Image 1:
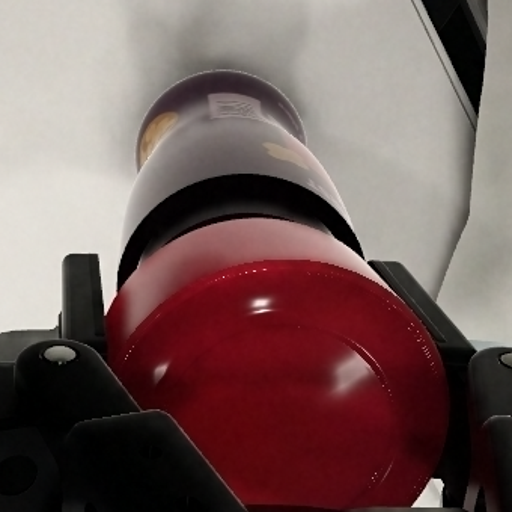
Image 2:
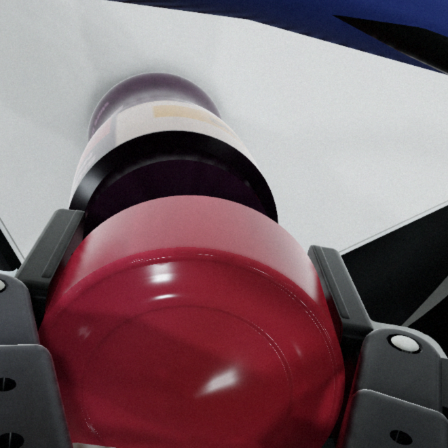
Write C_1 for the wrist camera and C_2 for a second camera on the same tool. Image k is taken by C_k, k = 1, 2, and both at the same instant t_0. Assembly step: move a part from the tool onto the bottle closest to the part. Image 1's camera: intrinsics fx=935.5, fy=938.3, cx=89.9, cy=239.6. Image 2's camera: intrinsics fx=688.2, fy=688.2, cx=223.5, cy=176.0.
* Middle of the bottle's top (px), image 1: (244, 318)
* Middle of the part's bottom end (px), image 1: (247, 364)
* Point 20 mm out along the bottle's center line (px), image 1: (252, 373)
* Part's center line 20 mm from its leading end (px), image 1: (273, 424)
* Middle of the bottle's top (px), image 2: (177, 253)
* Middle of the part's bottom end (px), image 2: (190, 318)
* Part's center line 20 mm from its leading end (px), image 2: (187, 387)
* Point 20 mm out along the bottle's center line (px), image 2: (185, 295)
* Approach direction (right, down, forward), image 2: [-0.13, -0.29, 0.95]
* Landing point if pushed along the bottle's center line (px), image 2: (181, 267)
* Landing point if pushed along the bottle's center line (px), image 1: (239, 303)
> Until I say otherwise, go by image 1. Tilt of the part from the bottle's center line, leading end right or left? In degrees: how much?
Left, 7°
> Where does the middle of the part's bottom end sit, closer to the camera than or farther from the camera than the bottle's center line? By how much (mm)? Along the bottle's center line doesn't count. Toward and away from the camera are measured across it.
Closer, 3.3 mm
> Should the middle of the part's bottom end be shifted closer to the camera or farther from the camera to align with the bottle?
Farther
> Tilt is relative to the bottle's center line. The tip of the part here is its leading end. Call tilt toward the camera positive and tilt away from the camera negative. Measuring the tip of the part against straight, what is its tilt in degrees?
-4°
